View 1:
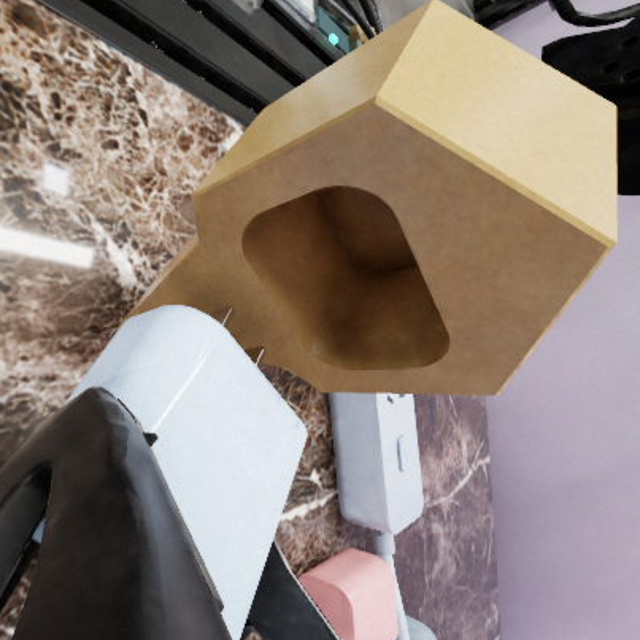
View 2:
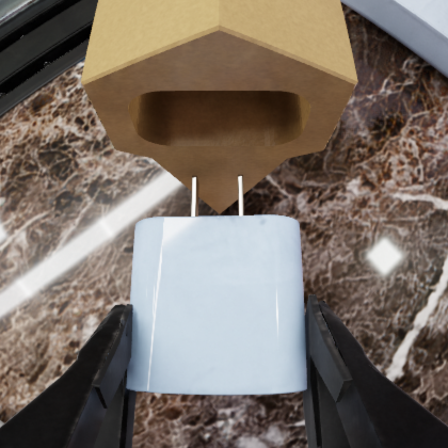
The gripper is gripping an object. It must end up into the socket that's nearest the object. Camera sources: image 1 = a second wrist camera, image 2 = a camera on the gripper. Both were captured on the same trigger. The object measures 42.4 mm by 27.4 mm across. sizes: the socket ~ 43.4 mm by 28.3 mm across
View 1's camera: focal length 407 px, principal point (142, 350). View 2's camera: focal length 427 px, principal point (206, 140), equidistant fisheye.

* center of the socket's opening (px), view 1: (340, 294)
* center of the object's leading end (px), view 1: (239, 330)
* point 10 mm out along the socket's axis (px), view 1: (323, 331)
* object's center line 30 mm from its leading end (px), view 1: (182, 441)
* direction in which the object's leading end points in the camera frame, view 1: [0.48, -0.72, 0.50]
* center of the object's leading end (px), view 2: (217, 178)
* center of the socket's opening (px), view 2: (219, 121)
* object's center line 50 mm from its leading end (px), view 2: (217, 360)
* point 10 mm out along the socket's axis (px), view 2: (219, 159)
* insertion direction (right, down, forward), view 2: [0.01, -0.90, 0.44]
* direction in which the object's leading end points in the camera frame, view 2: [0.01, -0.87, 0.49]
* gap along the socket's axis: 7.0 mm
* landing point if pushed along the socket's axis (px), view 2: (218, 155)
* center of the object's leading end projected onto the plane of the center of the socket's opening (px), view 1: (252, 309)
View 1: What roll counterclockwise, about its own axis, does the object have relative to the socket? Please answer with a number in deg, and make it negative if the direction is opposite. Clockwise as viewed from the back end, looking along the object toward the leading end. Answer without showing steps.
3
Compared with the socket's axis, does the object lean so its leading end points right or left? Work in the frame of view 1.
left
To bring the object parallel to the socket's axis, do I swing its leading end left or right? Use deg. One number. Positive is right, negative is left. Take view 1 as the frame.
3
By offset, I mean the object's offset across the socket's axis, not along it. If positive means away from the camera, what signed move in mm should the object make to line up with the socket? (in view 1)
-14.6 mm
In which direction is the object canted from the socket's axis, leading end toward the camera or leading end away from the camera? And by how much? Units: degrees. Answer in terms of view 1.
away, 3°
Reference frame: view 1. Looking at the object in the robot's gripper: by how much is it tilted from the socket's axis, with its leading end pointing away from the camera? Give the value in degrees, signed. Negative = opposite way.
3
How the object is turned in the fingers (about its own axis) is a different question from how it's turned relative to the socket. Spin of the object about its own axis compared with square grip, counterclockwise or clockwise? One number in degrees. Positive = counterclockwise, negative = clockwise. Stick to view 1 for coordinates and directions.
4
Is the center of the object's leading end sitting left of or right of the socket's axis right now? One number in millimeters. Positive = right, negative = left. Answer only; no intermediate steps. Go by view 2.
-0.4
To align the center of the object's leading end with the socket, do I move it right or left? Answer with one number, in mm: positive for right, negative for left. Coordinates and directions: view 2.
0.4
